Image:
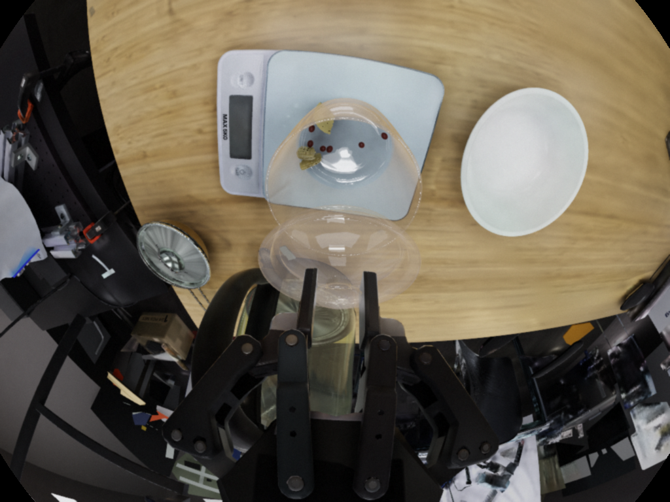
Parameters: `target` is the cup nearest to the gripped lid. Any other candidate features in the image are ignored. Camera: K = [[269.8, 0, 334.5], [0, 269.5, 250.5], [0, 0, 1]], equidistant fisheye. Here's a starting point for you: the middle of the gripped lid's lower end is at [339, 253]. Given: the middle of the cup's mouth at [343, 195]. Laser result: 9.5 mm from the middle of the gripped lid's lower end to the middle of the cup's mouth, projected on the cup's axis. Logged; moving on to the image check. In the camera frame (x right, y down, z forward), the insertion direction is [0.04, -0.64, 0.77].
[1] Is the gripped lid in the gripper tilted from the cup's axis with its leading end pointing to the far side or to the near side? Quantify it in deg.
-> Near side, 13 degrees
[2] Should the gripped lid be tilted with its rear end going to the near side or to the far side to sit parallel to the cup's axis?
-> Near side
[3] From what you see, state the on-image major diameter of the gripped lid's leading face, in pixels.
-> 133 px
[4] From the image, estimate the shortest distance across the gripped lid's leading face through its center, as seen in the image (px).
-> 83 px
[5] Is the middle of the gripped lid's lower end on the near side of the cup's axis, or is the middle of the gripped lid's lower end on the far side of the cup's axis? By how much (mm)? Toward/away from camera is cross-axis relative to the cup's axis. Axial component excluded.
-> Far side, 34 mm
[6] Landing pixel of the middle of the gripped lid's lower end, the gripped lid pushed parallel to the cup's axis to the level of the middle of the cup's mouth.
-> [340, 243]
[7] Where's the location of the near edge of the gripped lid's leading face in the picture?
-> [341, 203]
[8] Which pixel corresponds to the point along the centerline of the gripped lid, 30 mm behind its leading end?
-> [338, 298]
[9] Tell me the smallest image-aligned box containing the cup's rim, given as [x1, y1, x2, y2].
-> [268, 120, 419, 254]
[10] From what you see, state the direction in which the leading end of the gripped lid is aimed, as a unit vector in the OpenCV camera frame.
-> [0.04, -0.79, 0.61]
